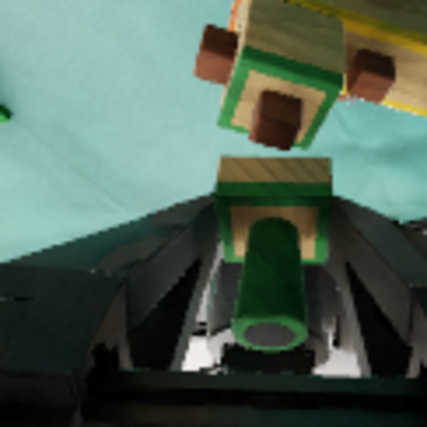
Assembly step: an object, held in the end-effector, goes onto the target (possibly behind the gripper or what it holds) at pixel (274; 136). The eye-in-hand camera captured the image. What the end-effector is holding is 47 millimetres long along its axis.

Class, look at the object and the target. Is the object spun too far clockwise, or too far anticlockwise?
anticlockwise

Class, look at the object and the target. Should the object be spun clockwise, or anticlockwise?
clockwise

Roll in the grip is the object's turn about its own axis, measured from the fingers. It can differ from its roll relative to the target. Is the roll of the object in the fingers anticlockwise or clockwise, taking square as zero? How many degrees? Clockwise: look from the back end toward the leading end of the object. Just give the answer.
anticlockwise, 1.3°

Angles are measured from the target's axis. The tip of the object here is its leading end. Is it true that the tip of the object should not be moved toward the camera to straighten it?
No

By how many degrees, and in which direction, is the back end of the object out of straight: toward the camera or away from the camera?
5.4°, toward the camera

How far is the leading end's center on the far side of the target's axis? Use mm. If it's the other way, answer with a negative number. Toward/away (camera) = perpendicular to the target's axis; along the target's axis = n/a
13.1

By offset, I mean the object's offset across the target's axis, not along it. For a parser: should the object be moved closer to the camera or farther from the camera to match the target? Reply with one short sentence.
It should be moved closer to the camera.

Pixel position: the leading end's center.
(275, 191)

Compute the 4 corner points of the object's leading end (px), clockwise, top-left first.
(218, 153), (331, 154), (325, 224), (227, 222)

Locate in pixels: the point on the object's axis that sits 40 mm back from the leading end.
(270, 309)

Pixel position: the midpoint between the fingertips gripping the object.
(275, 201)

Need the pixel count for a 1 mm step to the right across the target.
3.4

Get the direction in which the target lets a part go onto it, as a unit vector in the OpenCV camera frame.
[0.06, -0.80, 0.59]

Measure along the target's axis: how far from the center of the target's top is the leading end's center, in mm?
10.2 mm

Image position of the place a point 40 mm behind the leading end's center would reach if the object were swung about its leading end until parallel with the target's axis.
(265, 316)

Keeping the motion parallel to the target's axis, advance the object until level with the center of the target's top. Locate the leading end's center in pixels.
(278, 164)
